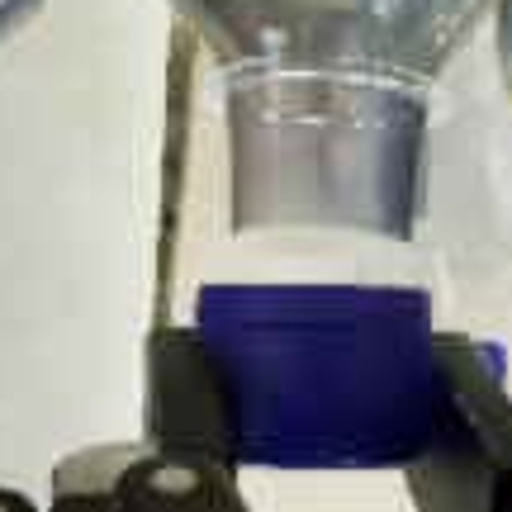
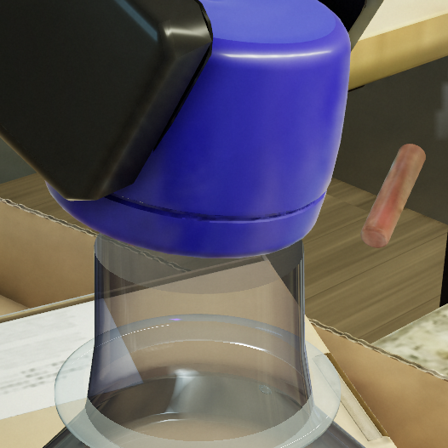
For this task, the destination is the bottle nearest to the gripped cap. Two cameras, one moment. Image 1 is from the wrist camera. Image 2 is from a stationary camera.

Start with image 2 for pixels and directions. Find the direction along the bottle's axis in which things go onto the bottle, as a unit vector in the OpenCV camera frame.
[-0.09, 0.83, 0.54]
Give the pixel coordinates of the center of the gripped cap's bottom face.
[183, 196]
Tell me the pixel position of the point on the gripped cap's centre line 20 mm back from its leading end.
[208, 14]
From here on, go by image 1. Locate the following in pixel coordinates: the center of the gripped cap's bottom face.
[313, 285]
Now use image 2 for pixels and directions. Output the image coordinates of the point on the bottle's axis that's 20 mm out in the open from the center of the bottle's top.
[198, 66]
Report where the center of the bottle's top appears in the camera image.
[199, 244]
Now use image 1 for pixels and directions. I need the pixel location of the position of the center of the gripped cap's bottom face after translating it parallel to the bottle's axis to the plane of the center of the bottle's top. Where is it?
[315, 241]
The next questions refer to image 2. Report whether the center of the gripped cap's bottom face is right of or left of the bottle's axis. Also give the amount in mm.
left, 1.7 mm
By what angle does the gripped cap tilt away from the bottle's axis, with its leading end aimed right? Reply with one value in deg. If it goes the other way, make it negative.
-7.8
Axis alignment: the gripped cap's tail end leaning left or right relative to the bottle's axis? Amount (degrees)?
right, 7.8°
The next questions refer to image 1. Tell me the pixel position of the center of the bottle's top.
[320, 243]
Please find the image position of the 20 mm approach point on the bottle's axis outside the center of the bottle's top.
[311, 402]
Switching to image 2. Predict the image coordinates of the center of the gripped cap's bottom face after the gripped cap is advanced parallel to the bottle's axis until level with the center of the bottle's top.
[183, 243]
